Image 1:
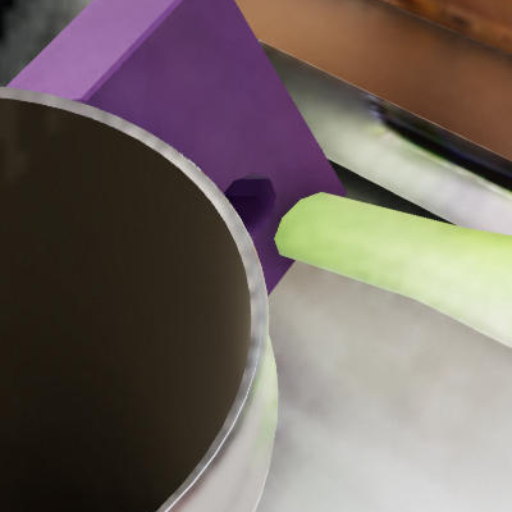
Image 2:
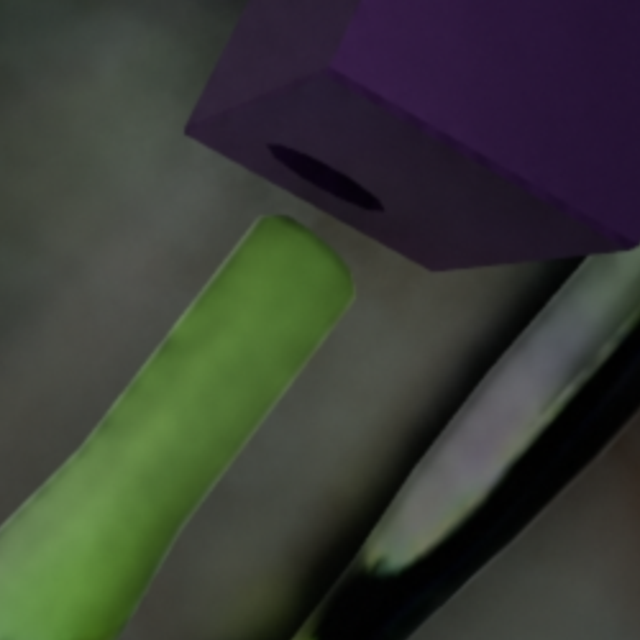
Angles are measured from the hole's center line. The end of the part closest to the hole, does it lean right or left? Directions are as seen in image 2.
It leans right.
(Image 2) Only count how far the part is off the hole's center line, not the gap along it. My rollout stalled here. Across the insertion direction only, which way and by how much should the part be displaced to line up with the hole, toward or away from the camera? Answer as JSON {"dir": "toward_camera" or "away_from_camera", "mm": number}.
{"dir": "toward_camera", "mm": 6.5}
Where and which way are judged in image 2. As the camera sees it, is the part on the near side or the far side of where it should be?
the far side
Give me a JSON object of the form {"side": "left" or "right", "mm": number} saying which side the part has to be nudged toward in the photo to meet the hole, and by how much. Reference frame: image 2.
{"side": "left", "mm": 2.0}
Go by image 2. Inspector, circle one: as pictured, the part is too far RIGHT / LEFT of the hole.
Right
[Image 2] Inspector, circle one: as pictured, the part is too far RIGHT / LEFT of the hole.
Right
